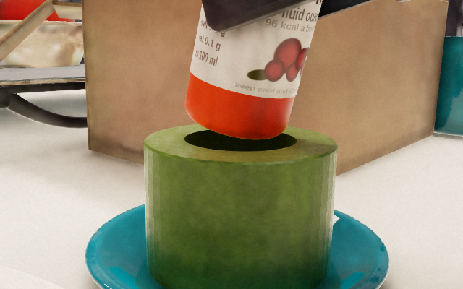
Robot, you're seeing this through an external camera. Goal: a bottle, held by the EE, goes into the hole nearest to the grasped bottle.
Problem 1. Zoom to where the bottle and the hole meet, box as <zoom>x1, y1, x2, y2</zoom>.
<zoom>150, 10, 350, 210</zoom>
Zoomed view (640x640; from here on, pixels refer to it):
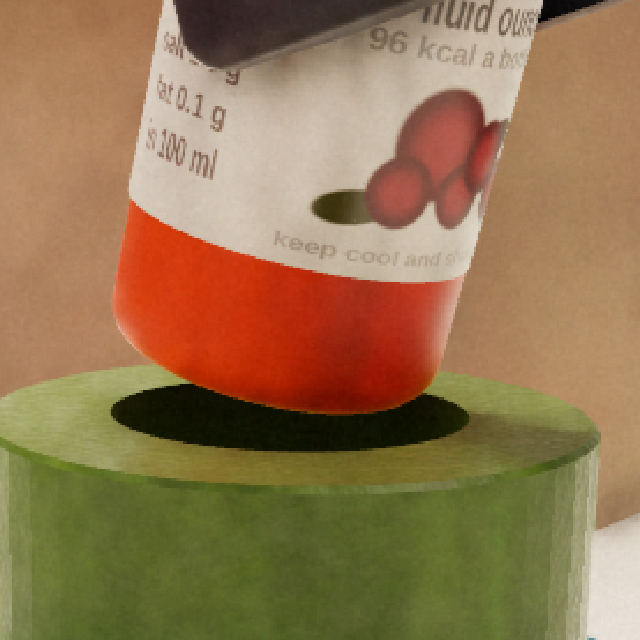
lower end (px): (268, 359)
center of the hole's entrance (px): (289, 410)
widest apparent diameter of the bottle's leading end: 312 px
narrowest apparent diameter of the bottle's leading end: 100 px
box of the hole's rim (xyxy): [110, 378, 469, 451]
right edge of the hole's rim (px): (468, 414)
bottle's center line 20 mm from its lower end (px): (312, 168)
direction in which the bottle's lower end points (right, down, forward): [-0.21, 0.91, 0.36]
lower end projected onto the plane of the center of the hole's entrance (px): (267, 404)
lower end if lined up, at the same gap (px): (290, 364)

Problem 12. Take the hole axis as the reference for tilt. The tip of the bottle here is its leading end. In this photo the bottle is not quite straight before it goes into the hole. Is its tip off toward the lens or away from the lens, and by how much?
Away from the lens, 9°

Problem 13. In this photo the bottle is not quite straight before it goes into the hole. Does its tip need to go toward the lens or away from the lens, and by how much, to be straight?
Toward the lens, 9°

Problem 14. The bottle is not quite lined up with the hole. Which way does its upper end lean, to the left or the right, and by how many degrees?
To the right, 12°

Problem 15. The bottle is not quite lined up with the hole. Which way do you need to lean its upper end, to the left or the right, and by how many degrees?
To the left, 12°

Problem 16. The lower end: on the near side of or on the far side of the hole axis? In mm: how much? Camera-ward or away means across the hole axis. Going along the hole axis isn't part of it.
far side, 3 mm

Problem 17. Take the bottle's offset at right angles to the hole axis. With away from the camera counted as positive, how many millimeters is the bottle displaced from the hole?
3 mm
